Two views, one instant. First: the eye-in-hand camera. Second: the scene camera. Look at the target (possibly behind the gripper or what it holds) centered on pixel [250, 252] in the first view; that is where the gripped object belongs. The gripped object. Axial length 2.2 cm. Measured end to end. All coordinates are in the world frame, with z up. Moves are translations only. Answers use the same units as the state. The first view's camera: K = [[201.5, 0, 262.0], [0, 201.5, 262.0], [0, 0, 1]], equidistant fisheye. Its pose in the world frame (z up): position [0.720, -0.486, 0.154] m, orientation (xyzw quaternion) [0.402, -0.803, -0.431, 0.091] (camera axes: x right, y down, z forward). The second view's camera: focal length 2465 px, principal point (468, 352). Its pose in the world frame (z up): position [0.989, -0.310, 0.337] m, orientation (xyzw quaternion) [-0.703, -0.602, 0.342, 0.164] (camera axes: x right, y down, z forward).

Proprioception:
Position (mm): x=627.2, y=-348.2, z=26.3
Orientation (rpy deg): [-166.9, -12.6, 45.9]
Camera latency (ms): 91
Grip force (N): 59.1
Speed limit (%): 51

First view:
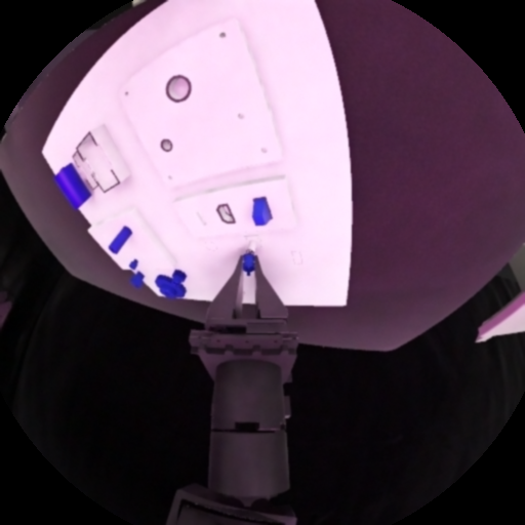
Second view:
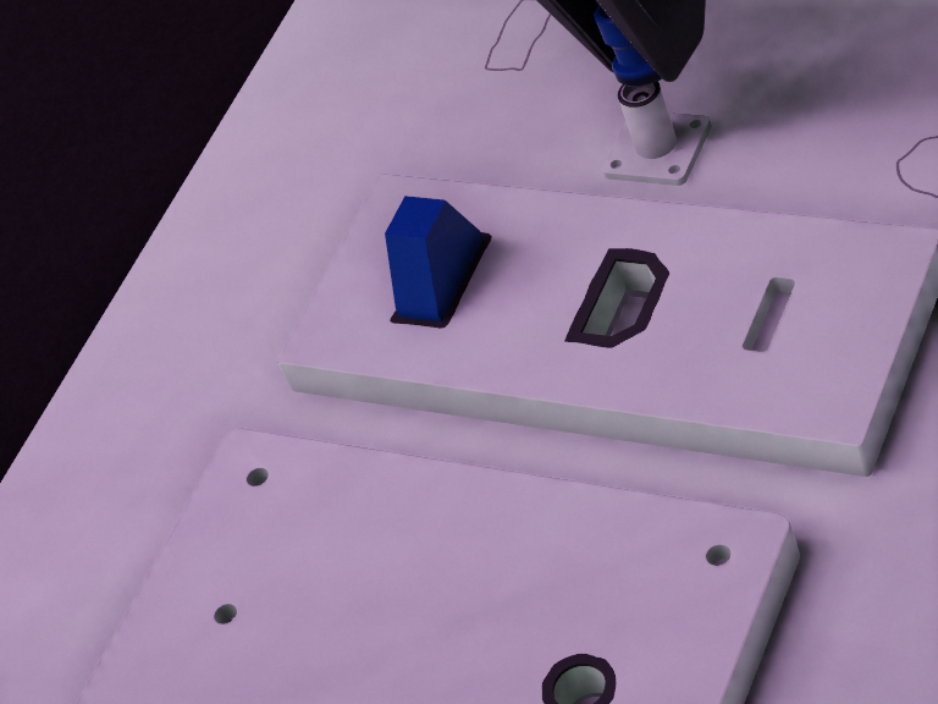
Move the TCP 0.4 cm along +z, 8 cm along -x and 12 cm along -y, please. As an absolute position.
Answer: x=547.2, y=-468.2, z=30.3
